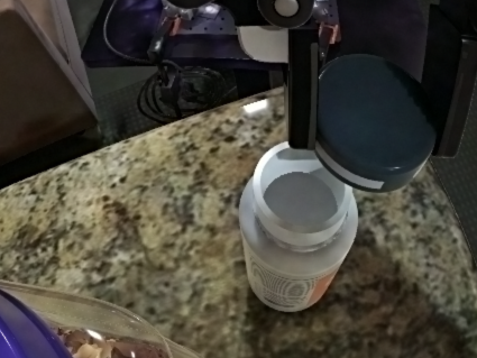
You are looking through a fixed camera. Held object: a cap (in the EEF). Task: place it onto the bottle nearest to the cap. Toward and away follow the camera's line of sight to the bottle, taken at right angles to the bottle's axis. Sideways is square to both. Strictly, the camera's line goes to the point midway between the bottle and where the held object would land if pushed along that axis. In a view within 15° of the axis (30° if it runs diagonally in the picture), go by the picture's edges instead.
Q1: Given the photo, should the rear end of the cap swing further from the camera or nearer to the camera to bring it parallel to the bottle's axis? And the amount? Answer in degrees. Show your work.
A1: If it were straight, the cap would be seen about 37° from end-on
It's seen about 34° from end-on
Its rear end leans 37 - 34 = 3° nearer to the camera, so its lower end points further from the camera
=> Further, 3°

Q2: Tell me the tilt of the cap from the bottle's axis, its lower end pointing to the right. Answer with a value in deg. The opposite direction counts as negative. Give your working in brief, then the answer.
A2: Lower end at (366, 132)
10 mm back along its center line: (373, 113)
If it were straight, that would be at (372, 111)
The difference has a component of 1.4 px to the right
At about 3.43 px/mm, that's 1.4 / 3.43 = 0.4 mm
Its rear end leans asin(0.4 / 10) = 2° that way, so its lower end points to the left
=> -2
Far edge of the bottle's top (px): (313, 141)
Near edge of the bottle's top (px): (289, 231)
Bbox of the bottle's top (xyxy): [253, 140, 351, 233]
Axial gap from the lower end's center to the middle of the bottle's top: 25.3 mm
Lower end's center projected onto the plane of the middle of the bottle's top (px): (354, 174)
